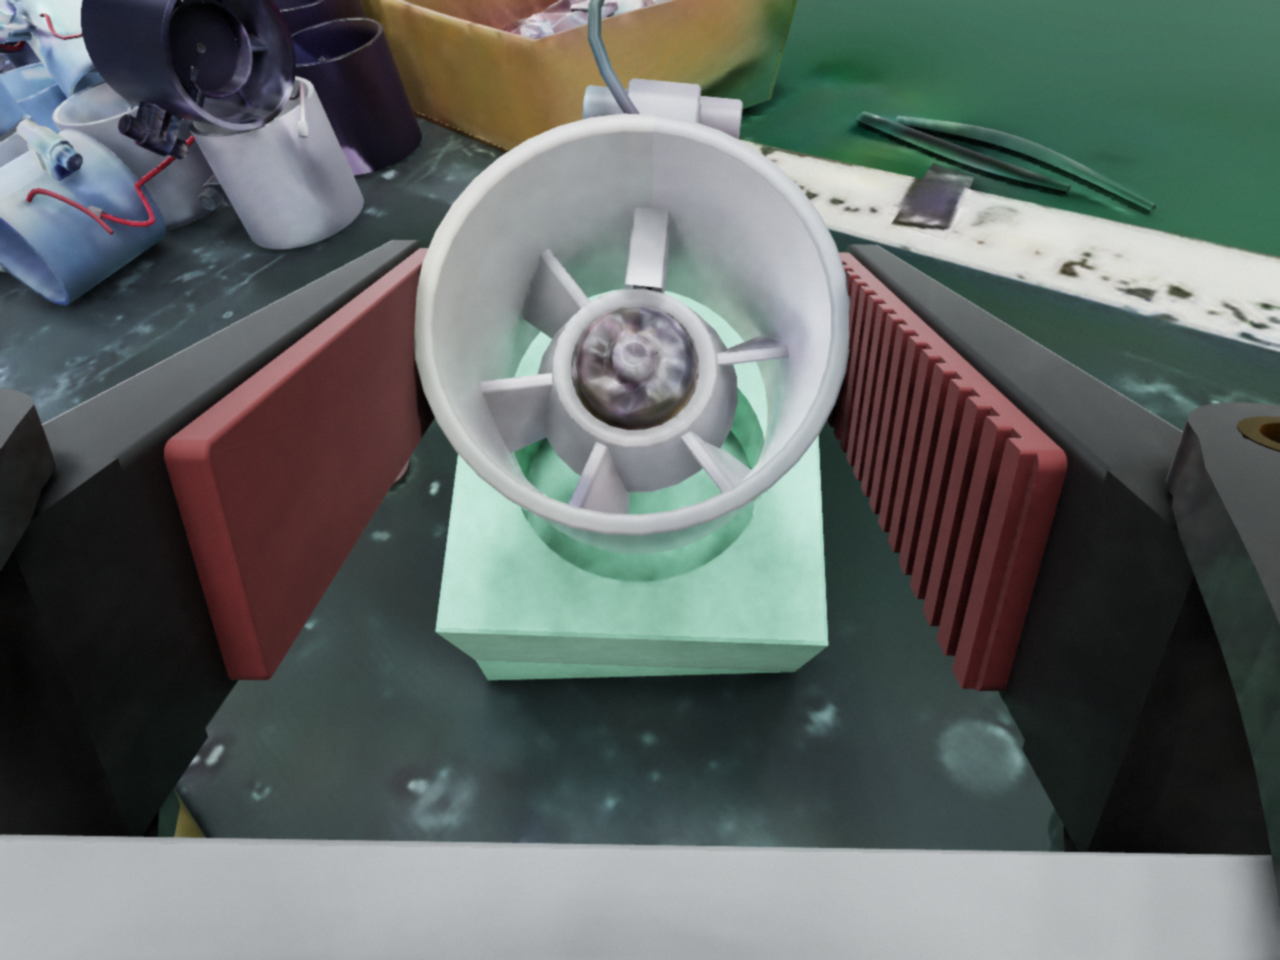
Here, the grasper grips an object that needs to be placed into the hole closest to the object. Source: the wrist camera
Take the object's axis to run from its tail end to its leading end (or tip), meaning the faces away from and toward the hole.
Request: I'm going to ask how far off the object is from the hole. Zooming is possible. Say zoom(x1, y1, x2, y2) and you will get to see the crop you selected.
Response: zoom(320, 120, 980, 780)
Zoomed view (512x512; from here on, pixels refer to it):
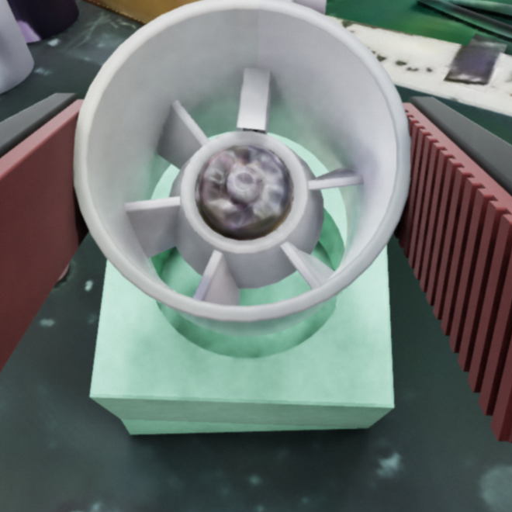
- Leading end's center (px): (246, 226)
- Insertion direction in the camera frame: [0.01, 0.36, 0.93]

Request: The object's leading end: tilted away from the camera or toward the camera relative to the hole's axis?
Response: Away

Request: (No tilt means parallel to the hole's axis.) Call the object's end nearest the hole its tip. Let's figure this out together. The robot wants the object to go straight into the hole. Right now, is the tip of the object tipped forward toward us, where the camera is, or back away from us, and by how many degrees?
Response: Back away from us, 13 degrees.
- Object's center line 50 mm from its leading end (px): (242, 161)
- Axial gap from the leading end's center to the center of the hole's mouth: 23.3 mm
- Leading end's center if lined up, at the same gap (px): (246, 225)
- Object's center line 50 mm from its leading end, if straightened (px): (242, 105)
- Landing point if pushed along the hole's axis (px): (247, 261)
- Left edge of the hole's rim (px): (148, 264)
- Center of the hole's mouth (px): (247, 261)
